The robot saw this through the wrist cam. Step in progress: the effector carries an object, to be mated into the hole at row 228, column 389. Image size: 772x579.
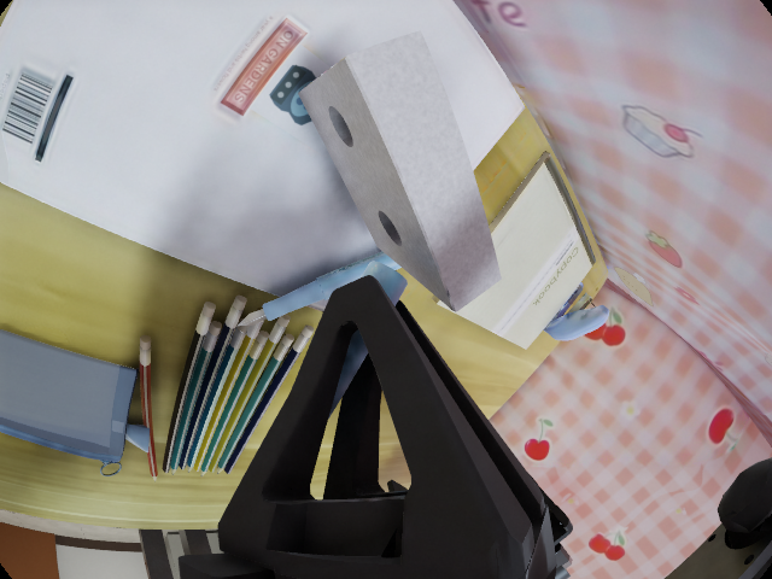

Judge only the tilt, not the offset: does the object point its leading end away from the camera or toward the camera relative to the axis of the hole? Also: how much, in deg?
away, 5.8 deg
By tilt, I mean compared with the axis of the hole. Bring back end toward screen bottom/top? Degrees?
Toward screen top, 25.5°
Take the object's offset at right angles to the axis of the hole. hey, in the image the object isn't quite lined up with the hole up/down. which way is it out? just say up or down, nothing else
down
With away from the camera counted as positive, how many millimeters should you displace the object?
11.0 mm
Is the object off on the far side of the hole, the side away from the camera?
No
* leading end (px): (389, 272)
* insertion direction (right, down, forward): [0.83, -0.54, 0.13]
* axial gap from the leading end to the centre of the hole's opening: 0.0103 m
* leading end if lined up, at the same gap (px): (365, 243)
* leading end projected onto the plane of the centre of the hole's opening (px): (416, 255)
